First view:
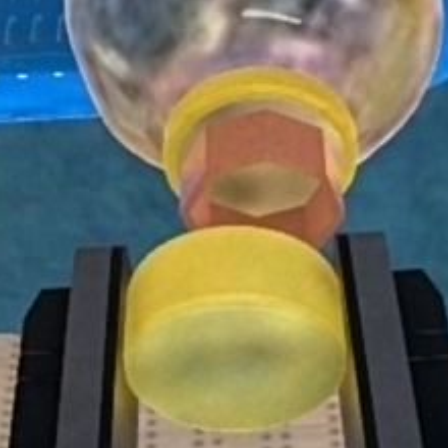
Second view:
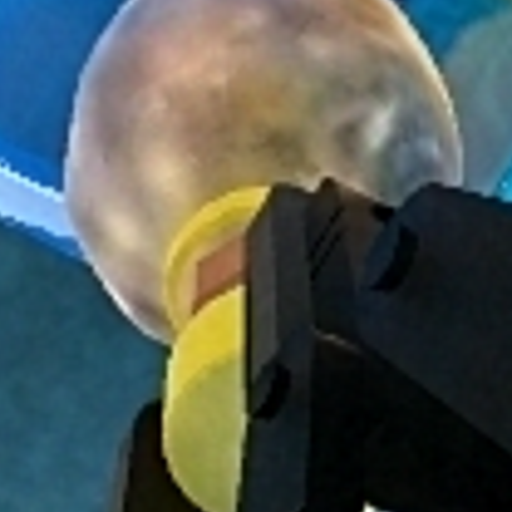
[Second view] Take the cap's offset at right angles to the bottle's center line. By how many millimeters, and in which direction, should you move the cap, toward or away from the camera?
4.1 mm away from the camera
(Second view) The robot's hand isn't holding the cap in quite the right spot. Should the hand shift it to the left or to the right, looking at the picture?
It should shift it to the left.
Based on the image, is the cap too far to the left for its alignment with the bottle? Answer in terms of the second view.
No
